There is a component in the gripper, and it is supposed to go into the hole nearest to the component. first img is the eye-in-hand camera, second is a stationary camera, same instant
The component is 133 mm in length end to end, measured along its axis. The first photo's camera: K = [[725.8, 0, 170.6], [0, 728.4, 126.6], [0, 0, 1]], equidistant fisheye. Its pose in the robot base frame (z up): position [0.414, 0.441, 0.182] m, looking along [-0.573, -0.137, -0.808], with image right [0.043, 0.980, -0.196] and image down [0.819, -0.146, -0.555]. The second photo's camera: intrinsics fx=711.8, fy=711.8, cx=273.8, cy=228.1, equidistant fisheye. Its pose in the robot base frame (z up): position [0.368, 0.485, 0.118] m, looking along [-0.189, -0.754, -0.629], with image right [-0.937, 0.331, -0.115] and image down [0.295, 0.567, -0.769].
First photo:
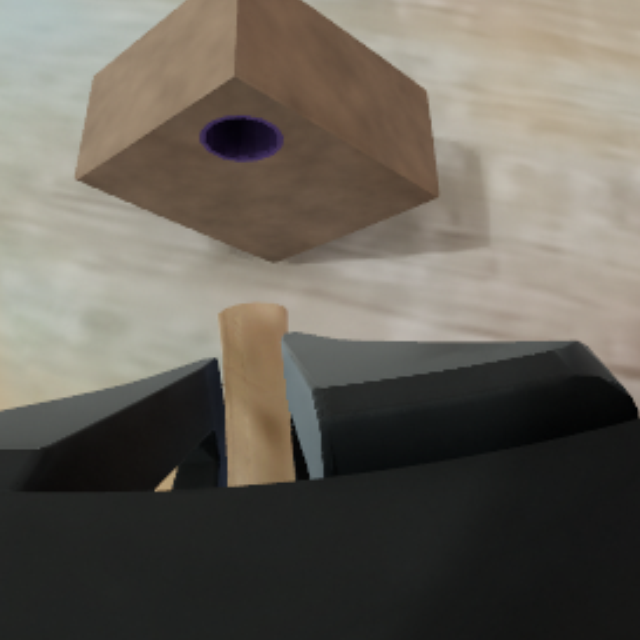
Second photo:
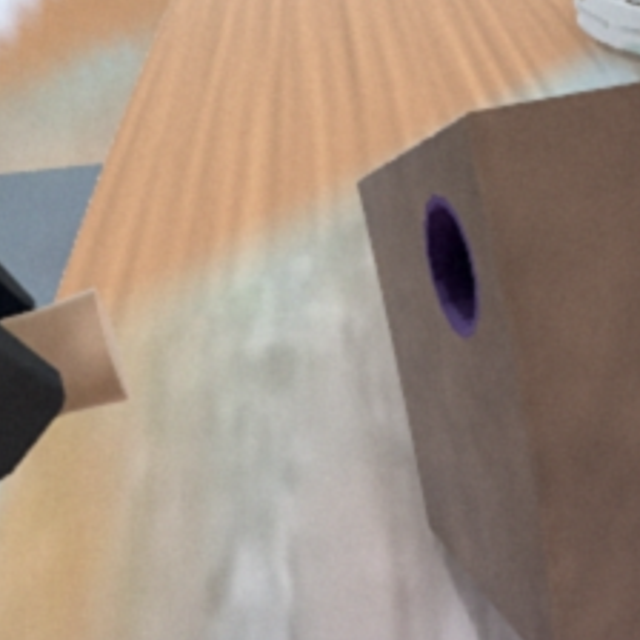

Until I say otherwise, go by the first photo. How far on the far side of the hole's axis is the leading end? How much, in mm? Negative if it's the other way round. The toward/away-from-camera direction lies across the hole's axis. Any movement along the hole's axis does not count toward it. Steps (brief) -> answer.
The first photo: leading end at [252, 314], hole at [241, 139]
The second photo: leading end at [113, 344], hole at [449, 267]
Let g be the gap along the axis, d the offset away from the first photo's camera, and s the offset to the right in the first photo
s ≈ 3.5 mm
In the first photo it looks 29.0 mm out along the axis: 0.84 g + 0.54 d - 0.01 s = 29.0
In the second photo it looks 0.0 mm across the axis (down is positive): 0.61 d + 0.8 s = 0.0
Solving: g = 37.5 mm, d = -4.6 mm
So: -4.6
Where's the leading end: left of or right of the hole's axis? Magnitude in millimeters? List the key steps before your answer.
Leading end at [252, 314], hole at [241, 139]
Gap along the axis ≈ 37.5 mm
Pushed straight in, it lands at [260, 127]
Its miss has a component of 17.9 px right
Scale that way ≈ 5.14 px/mm
Offset = 17.9 / 5.14 = 3.5 mm
So: 3.5 mm right
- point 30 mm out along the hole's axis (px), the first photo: [234, 282]
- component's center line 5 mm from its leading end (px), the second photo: [66, 358]
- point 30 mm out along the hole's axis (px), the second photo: [188, 328]
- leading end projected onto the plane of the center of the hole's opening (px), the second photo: [466, 263]
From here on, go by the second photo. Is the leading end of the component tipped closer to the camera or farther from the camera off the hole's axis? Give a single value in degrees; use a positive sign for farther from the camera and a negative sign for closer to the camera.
4
